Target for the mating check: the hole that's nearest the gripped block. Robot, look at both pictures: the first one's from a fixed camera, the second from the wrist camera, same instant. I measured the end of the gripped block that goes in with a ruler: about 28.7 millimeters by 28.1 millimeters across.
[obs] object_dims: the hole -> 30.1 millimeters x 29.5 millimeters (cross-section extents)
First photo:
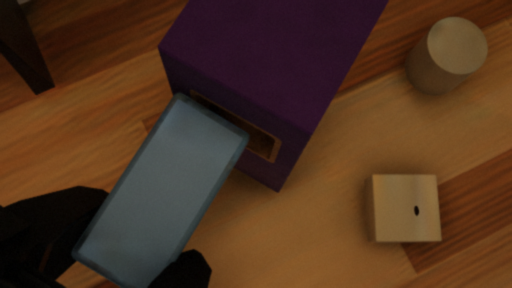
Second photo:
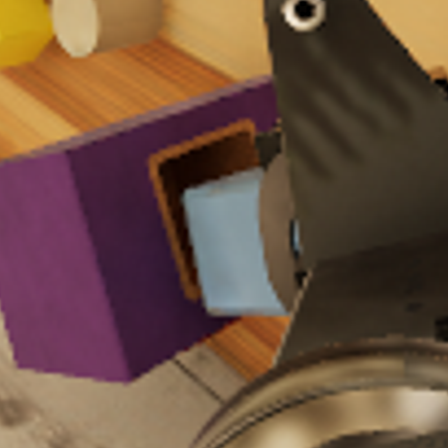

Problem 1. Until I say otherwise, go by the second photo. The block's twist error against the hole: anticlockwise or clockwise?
The twist error is clockwise.
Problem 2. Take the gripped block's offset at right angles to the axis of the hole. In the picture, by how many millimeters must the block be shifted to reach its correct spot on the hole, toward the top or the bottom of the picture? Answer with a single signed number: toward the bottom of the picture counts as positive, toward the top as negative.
-7.5 mm
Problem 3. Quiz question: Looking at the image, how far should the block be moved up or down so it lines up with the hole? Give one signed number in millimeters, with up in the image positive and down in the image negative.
+7.5 mm
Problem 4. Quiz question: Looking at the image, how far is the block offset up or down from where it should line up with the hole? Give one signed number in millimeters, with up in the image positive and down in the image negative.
-7.5 mm
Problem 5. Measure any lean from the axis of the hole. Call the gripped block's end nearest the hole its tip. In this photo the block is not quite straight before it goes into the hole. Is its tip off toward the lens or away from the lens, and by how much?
Toward the lens, 3°
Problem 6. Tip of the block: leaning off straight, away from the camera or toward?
Toward
